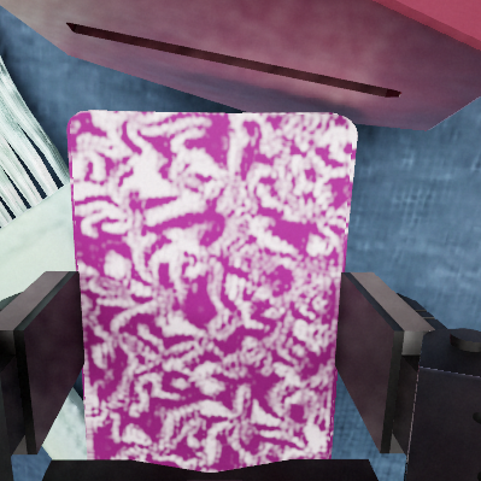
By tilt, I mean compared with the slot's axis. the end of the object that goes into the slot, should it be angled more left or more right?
right

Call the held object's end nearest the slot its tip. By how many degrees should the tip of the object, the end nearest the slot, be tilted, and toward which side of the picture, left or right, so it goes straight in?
13° to the right

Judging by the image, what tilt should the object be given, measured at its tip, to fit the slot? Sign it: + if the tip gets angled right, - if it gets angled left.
13°

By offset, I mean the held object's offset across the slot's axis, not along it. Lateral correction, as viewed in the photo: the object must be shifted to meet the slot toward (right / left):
Right

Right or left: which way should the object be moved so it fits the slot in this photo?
right

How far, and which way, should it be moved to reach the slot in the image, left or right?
1.0 mm right

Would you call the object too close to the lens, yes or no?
No

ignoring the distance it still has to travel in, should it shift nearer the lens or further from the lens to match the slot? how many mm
nearer the lens, 12.7 mm

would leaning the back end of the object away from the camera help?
no

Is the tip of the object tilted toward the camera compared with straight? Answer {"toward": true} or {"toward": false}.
{"toward": true}
